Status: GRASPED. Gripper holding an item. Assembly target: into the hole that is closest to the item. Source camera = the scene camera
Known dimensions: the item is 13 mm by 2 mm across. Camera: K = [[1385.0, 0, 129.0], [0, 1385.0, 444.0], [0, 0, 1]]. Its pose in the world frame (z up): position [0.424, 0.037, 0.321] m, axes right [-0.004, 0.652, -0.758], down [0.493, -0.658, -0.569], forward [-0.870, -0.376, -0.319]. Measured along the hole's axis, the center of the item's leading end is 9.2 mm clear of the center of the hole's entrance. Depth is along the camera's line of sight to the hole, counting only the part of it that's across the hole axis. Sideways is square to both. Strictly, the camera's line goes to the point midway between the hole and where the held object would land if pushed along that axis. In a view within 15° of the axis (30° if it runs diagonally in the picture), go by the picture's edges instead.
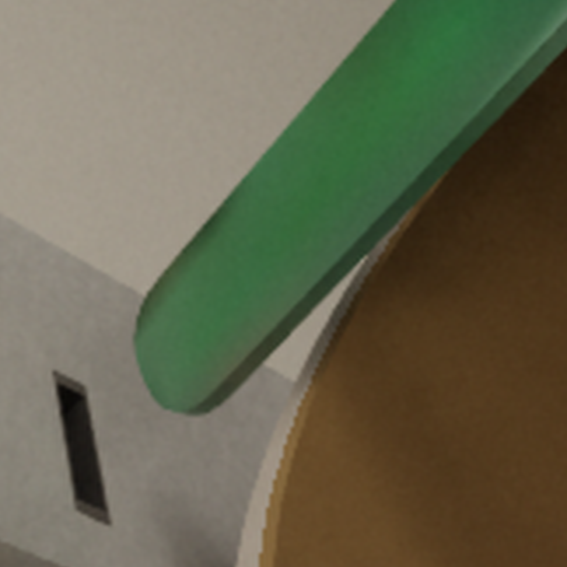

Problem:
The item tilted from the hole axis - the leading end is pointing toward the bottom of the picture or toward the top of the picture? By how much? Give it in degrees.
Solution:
4° down
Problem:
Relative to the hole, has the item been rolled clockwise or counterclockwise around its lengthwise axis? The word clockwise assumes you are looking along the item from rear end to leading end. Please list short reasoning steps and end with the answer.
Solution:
Across its leading end, its midline runs from [134, 339] to [171, 425]
Matched to the hole, that would run from [143, 342] to [161, 422]
So it's rolled about 13° counterclockwise
Answer: counterclockwise
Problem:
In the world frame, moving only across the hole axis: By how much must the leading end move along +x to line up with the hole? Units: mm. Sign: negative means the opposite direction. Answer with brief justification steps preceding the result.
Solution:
Move toward the bottom of the picture ≈ -0.2 mm, along [0.34, -0.04, -0.94]
Move to the far side ≈ -0.5 mm, along [-0.93, 0.12, -0.34]
x: -0.2 × 0.34 + -0.5 × -0.93 = 0.4 mm
Answer: 0.4
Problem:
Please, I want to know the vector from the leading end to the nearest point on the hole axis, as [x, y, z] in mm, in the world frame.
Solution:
[0.3, 0.0, 0.4]
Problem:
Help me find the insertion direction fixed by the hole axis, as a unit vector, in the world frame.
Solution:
[-0.12, -0.99, 0.00]
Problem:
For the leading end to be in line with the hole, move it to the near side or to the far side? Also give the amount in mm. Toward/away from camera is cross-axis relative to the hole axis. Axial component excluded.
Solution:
0.5 mm to the near side
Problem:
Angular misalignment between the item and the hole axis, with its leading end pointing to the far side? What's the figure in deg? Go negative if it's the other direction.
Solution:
5
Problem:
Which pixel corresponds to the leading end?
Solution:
[152, 381]
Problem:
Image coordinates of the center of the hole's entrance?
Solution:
[80, 444]
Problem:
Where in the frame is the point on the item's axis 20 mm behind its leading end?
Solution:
[301, 216]
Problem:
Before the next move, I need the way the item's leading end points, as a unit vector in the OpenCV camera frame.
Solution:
[-0.57, 0.61, 0.55]
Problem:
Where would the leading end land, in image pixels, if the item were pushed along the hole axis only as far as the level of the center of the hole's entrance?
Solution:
[84, 444]
